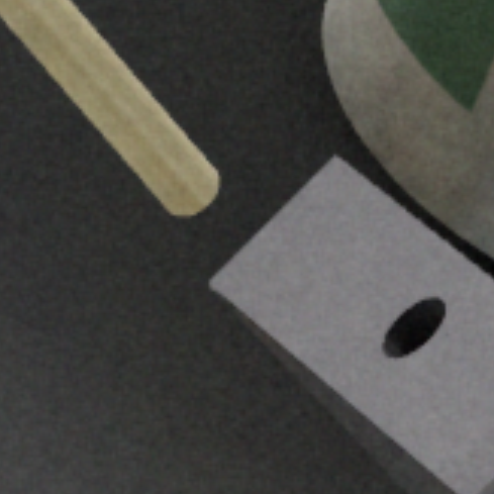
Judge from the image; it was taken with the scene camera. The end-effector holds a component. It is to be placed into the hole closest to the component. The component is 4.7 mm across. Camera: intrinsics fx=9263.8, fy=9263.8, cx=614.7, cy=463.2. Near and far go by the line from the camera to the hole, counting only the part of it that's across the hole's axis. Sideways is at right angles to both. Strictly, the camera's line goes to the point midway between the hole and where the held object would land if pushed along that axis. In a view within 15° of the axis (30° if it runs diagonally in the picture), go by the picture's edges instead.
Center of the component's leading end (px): (198, 197)
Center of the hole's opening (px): (414, 328)
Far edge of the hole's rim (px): (401, 314)
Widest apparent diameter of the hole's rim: 80 px
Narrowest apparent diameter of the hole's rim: 38 px
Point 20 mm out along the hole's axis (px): (255, 160)
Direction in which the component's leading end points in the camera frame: [0.55, 0.65, 0.53]
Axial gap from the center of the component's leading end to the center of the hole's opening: 21.1 mm
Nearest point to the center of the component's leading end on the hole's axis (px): (246, 151)
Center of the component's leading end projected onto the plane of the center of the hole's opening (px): (366, 373)
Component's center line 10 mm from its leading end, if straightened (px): (116, 112)
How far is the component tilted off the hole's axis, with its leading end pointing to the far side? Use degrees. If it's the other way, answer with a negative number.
3
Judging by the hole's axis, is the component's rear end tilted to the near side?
Yes
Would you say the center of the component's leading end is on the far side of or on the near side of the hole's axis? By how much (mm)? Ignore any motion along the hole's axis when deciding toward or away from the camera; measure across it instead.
0.0 mm
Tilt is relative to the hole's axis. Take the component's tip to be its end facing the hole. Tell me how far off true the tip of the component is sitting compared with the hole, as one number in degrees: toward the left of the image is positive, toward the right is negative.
3°
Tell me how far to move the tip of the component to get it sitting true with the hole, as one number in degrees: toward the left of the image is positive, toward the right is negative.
-3°
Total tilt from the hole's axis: 4 degrees
